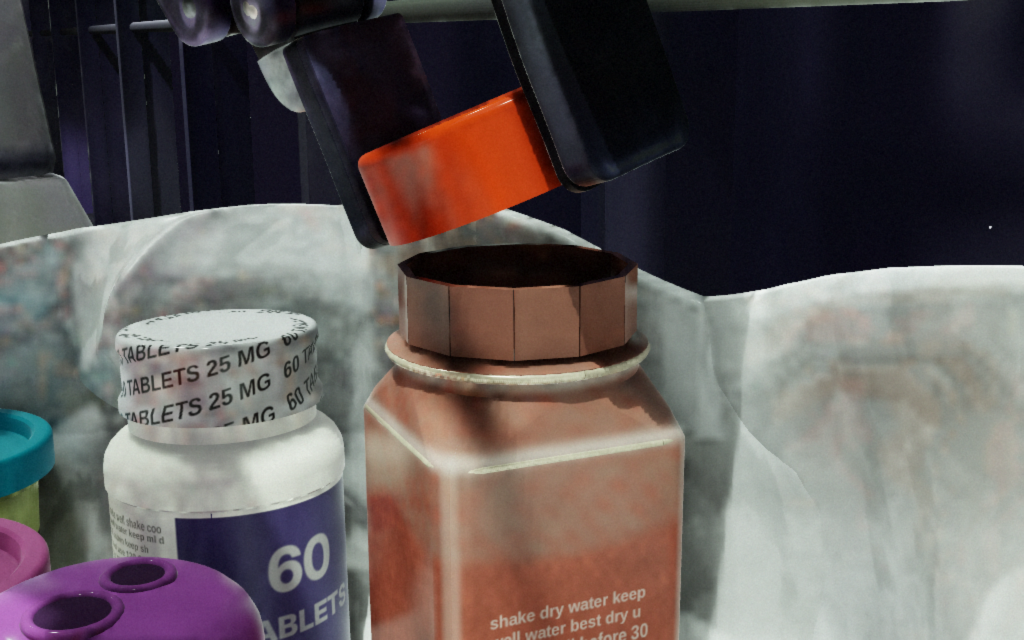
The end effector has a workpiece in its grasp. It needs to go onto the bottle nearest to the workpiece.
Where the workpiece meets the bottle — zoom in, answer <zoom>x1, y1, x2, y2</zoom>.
<zoom>340, 0, 770, 430</zoom>
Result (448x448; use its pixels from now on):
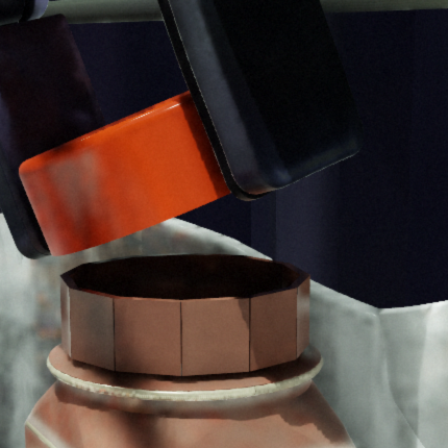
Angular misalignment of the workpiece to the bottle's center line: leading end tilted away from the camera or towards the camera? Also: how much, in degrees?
1 degree towards
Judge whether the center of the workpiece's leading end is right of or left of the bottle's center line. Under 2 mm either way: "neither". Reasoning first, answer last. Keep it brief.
Leading end at (186, 198), bottle at (184, 273)
Gap along the axis ≈ 11.4 mm
Pushed straight on, it lands at (187, 273)
Its miss has a component of 2.2 px right
Scale that way ≈ 6.56 px/mm
Offset = 2.2 / 6.56 = 0.3 mm
Answer: neither
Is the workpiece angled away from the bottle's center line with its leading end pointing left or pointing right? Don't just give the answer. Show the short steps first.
Leading end at (186, 198)
10 mm back along its center line: (160, 137)
If it were straight, that would be at (186, 131)
The difference has a component of 25.6 px left
At about 6.72 px/mm, that's 25.6 / 6.72 = 3.8 mm
Its top leans asin(3.8 / 10) = 22° that way, so its leading end points right
Answer: Right
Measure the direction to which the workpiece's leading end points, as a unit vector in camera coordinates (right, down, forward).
[0.39, 0.90, 0.19]
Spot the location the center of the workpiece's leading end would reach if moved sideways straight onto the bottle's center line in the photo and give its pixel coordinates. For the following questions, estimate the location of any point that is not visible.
(184, 199)
